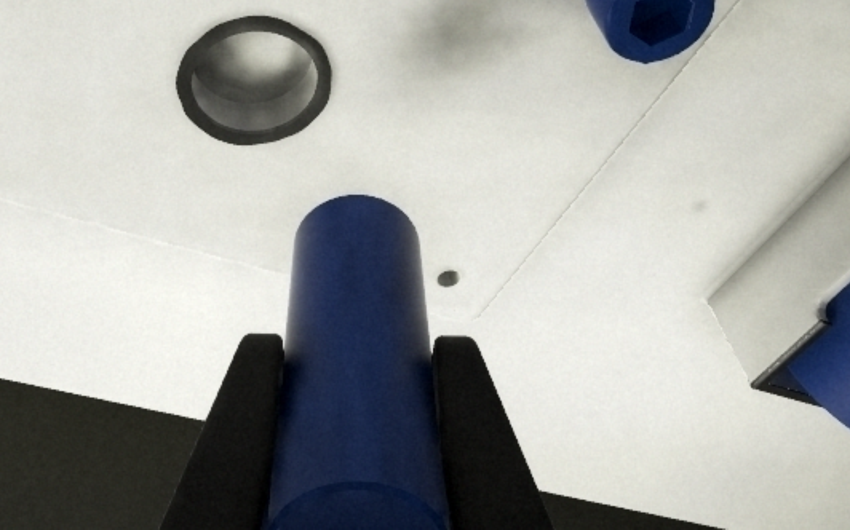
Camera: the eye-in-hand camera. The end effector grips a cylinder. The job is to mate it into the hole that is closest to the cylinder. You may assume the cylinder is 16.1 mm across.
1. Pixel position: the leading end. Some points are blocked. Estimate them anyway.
(356, 247)
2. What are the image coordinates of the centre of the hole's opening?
(255, 84)
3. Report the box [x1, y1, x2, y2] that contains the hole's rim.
[191, 31, 318, 134]
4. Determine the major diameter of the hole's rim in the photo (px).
127
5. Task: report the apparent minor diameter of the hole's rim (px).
102
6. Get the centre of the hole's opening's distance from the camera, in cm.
14.5 cm
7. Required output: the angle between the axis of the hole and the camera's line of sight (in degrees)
36
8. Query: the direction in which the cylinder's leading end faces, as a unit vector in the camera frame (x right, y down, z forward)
[0.04, -0.46, 0.89]
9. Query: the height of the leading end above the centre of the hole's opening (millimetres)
20.6
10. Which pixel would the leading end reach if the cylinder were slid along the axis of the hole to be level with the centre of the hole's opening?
(336, 145)
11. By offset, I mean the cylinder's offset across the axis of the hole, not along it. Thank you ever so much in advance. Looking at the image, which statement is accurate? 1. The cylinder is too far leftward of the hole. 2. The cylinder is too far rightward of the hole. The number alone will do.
2
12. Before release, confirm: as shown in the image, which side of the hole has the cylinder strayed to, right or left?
Right
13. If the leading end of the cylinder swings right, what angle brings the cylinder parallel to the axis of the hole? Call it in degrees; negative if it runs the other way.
-6
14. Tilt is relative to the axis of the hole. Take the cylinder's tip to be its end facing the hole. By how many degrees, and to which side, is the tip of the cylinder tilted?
6° to the right
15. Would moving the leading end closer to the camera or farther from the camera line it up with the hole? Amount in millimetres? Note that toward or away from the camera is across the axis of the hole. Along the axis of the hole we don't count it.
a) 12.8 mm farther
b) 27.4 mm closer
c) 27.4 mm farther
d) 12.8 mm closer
d
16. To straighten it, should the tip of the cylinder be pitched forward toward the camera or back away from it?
The tip should be pitched forward toward the camera.
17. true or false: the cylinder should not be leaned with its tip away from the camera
true
